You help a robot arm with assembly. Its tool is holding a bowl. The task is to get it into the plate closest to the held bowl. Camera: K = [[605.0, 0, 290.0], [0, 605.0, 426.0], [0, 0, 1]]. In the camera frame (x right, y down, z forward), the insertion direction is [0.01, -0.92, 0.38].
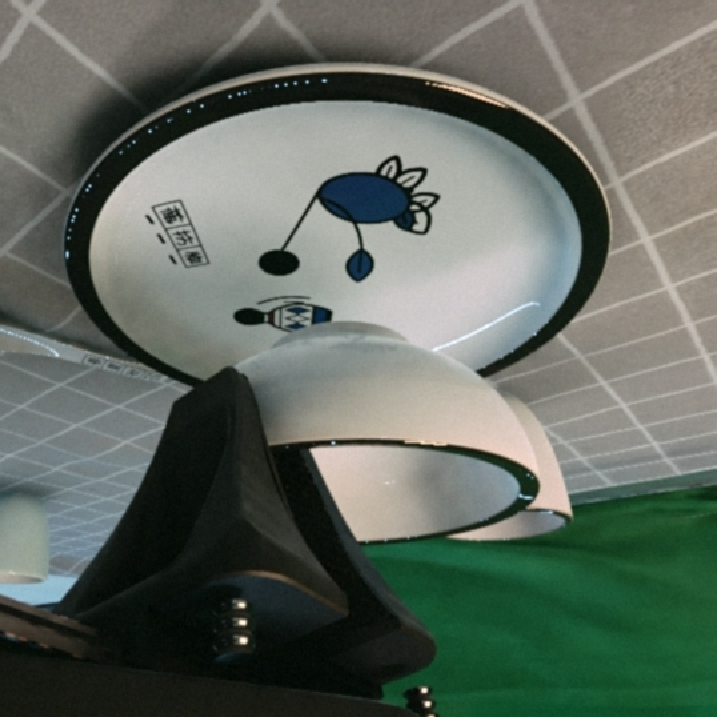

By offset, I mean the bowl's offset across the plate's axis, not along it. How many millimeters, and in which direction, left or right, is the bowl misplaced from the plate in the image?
4.2 mm, right

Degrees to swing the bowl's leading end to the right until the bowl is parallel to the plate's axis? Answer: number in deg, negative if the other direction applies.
+1.3

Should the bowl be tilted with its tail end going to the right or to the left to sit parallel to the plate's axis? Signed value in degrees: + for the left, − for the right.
+1.3

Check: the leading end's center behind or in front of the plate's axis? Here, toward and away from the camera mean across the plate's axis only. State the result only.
In front

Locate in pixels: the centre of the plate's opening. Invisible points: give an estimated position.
(327, 306)

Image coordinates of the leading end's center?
(339, 360)

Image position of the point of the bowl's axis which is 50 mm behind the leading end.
(346, 500)

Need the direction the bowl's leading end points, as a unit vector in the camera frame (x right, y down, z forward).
[-0.01, -0.92, 0.40]

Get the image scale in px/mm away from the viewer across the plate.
1.5

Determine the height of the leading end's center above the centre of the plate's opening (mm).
27.5 mm

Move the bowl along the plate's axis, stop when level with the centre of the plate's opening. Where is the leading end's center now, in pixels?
(338, 293)

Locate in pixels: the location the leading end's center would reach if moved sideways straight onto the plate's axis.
(327, 372)

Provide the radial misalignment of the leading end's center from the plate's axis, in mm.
9.6 mm
